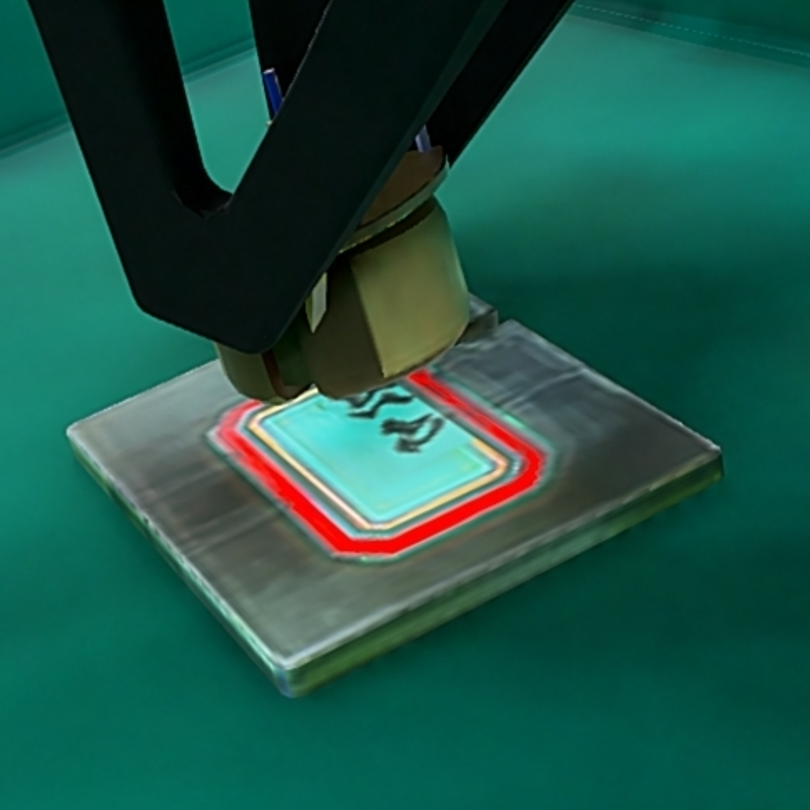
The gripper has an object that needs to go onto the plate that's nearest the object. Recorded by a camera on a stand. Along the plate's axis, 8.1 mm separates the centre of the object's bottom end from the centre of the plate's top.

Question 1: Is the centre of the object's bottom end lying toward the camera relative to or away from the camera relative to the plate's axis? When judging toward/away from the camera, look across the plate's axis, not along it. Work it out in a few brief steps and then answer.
Lower end at (354, 361), plate at (366, 430)
Gap along the axis ≈ 8.1 mm
Pushed straight on, it lands at (369, 425)
Its miss has a component of 4.6 px away from the camera
Scale that way ≈ 4.82 px/mm
Offset = 4.6 / 4.82 = 1.0 mm
=> Away
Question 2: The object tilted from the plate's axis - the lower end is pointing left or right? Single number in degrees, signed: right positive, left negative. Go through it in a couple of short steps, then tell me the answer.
Lower end at (354, 361)
20 mm back along its center line: (298, 183)
If it were straight, that would be at (313, 190)
The difference has a component of 13.3 px left
At about 9.99 px/mm, that's 13.3 / 9.99 = 1.3 mm
Its rear end leans asin(1.3 / 20) = 4° that way, so its lower end points right
=> 4
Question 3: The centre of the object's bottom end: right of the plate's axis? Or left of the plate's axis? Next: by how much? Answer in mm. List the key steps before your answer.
Lower end at (354, 361), plate at (366, 430)
Gap along the axis ≈ 8.1 mm
Pushed straight on, it lands at (369, 425)
Its miss has a component of 3.9 px right
Scale that way ≈ 9.32 px/mm
Offset = 3.9 / 9.32 = 0.4 mm
=> Right, 0.4 mm
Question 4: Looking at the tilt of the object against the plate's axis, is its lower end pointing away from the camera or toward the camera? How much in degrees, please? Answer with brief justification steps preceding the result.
Lower end at (354, 361)
20 mm back along its center line: (298, 183)
If it were straight, that would be at (313, 190)
The difference has a component of 13.4 px away from the camera
At about 3.8 px/mm, that's 13.4 / 3.8 = 3.5 mm
Its rear end leans asin(3.5 / 20) = 10° that way, so its lower end points toward the camera
=> Toward, 10°
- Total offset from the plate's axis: 1.0 mm
